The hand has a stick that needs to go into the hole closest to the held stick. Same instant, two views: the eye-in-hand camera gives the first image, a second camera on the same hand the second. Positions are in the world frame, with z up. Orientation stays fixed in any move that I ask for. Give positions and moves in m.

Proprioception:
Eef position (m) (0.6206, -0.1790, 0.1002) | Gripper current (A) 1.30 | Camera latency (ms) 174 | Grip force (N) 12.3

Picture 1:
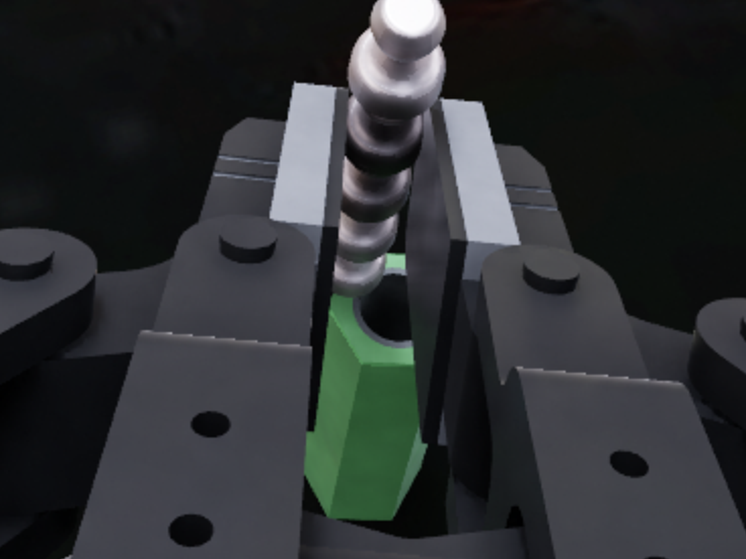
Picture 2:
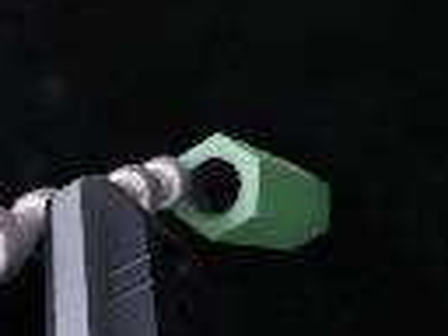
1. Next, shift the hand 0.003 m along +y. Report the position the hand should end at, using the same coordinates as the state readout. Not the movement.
(0.6206, -0.1760, 0.1002)

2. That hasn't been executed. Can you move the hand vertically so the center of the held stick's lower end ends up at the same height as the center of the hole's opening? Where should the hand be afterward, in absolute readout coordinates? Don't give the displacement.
(0.6206, -0.1790, 0.0967)
